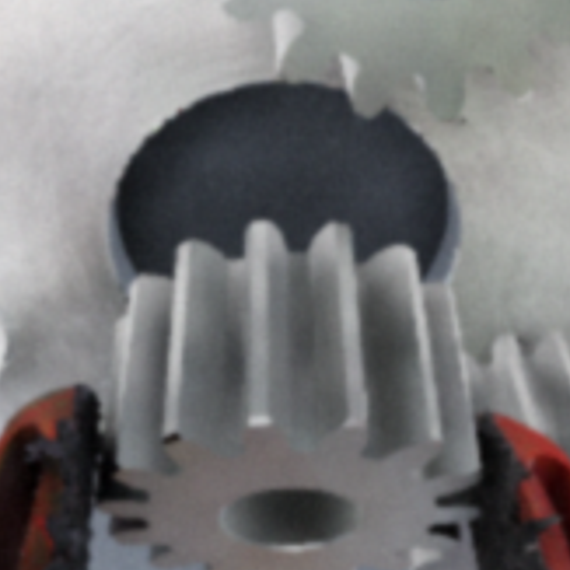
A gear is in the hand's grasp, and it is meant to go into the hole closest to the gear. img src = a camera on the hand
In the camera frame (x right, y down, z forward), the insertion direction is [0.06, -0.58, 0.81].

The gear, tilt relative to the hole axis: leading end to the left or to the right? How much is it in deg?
Right, 1°
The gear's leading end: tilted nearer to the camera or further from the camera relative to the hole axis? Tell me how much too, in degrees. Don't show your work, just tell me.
Nearer, 13°
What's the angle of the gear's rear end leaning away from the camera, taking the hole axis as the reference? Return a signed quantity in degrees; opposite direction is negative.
13
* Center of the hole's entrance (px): (284, 246)
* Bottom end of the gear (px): (288, 338)
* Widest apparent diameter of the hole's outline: 350 px
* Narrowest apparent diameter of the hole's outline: 292 px
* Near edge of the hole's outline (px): (276, 81)
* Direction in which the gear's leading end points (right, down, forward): [0.05, -0.75, 0.66]
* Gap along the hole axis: 20.6 mm
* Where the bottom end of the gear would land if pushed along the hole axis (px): (284, 246)
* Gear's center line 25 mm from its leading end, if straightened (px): (292, 491)
